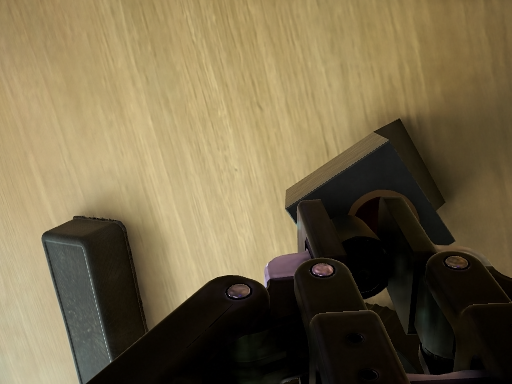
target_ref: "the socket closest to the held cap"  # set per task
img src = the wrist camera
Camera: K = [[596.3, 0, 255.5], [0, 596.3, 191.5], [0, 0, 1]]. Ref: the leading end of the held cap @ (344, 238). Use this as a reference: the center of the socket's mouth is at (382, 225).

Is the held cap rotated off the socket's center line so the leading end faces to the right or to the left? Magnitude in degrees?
Left, 6 degrees
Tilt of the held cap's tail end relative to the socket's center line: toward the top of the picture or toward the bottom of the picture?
Down
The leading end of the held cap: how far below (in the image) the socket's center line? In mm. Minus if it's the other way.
+3.4
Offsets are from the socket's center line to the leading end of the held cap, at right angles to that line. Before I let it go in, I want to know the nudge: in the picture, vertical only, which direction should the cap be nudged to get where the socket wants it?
Up
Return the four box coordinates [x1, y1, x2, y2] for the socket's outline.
[352, 196, 412, 254]
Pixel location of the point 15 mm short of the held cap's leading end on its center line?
(354, 257)
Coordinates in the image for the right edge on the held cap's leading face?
(370, 238)
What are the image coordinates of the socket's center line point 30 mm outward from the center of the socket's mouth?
(400, 251)
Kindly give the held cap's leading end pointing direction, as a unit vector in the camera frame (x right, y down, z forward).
[-0.04, -0.28, 0.96]
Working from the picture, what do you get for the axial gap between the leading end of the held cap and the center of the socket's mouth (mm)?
3.5 mm
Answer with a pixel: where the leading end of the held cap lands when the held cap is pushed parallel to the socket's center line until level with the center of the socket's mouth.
(343, 235)
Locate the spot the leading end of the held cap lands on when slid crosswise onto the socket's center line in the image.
(384, 228)
